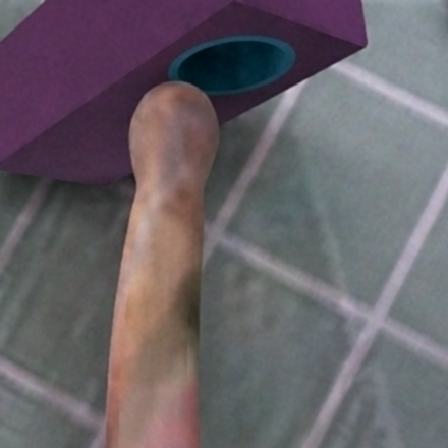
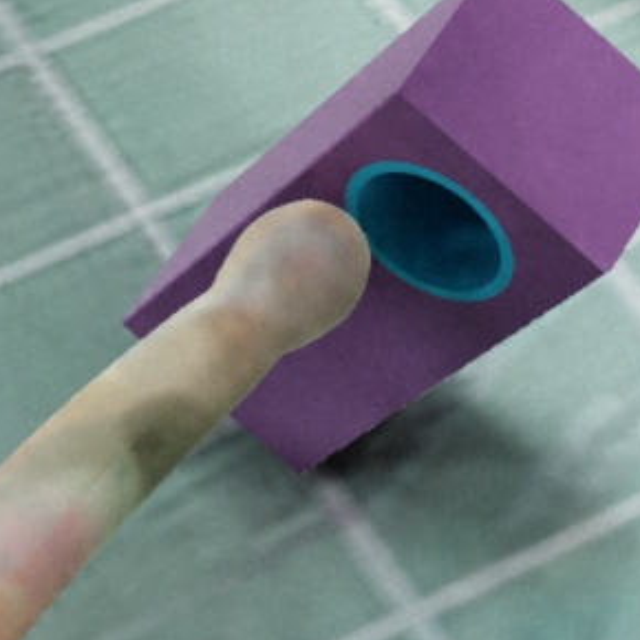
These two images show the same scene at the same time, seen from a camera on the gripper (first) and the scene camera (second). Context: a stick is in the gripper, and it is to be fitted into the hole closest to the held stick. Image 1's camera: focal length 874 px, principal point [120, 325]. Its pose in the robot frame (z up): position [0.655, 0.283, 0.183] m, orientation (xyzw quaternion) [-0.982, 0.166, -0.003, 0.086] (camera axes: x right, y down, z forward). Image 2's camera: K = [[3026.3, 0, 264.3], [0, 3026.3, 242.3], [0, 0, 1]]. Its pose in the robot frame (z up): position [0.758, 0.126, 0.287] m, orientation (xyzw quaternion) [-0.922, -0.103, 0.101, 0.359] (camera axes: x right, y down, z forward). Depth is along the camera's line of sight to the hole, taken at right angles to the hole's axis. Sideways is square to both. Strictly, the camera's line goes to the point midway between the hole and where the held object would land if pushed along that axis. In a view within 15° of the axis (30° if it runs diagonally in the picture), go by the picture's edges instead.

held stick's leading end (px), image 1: [175, 85]
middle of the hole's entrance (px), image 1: [231, 67]
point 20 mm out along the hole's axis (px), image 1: [245, 186]
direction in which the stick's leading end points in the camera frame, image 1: [0.03, -0.98, 0.19]
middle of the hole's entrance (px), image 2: [428, 232]
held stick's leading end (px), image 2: [344, 223]
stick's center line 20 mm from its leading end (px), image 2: [234, 340]
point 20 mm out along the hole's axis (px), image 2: [339, 361]
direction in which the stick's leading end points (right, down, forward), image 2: [0.59, -0.61, 0.52]
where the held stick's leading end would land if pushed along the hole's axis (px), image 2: [354, 210]
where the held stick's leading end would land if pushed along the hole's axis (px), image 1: [174, 73]
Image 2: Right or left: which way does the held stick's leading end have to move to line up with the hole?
right
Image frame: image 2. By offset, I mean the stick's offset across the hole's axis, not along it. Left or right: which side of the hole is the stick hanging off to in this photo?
left
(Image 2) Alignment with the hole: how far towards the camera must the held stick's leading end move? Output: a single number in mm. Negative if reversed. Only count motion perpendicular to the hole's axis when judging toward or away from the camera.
4.5
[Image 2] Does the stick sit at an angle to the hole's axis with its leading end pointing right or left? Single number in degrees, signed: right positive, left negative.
7
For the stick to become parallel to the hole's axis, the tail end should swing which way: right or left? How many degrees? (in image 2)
7 degrees right
